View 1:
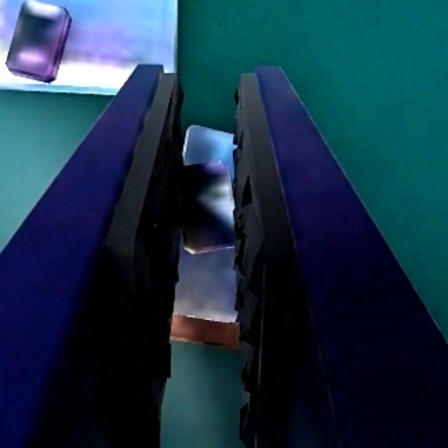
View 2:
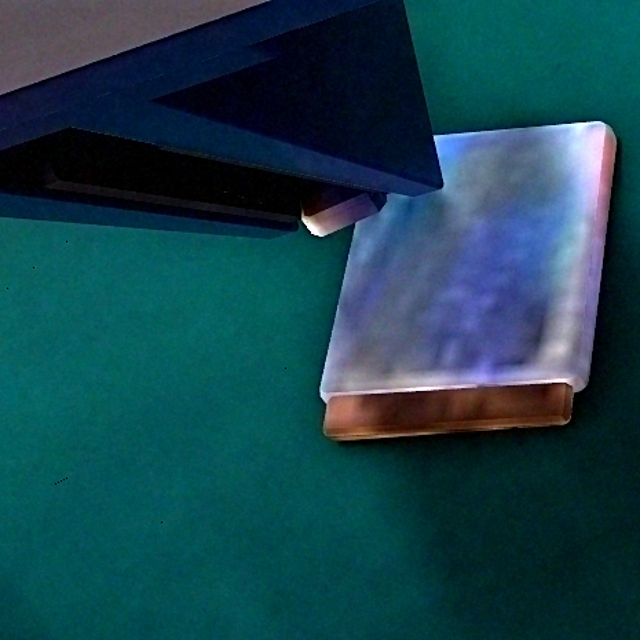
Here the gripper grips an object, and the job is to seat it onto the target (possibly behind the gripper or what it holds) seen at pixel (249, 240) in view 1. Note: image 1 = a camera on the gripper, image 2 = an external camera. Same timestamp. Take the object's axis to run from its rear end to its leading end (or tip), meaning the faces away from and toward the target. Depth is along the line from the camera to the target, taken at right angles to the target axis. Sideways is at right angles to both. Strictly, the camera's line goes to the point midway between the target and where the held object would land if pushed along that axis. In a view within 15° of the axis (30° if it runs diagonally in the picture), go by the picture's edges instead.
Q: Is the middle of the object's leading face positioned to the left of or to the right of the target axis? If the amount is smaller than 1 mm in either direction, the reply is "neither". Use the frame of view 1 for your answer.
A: Left

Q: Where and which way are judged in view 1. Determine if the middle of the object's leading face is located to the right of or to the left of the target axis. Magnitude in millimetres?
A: 8 mm left

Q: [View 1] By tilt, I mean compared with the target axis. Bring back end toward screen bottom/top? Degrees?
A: Toward screen bottom, 2°

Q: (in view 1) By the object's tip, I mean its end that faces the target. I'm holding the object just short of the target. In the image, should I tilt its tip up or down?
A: Up

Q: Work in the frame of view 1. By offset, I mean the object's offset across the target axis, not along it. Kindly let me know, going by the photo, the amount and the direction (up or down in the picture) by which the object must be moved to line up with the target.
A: Down, 4 mm

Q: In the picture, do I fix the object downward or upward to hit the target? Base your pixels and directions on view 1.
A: Fix it downward in the picture.
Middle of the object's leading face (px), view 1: [206, 208]
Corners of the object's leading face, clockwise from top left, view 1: [173, 170], [226, 162], [240, 246], [186, 255]
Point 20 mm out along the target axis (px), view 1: [263, 232]
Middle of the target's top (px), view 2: [461, 264]
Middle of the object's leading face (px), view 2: [343, 177]
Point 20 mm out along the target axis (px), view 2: [390, 148]
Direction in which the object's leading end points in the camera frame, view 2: [0.43, 0.47, 0.77]
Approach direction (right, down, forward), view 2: [0.40, 0.45, 0.80]
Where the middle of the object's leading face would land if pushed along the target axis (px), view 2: [391, 250]
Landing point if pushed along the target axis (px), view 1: [204, 216]

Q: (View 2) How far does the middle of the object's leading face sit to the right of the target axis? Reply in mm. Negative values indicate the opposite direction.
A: -6

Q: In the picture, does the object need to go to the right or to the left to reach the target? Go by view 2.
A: It needs to go to the right.
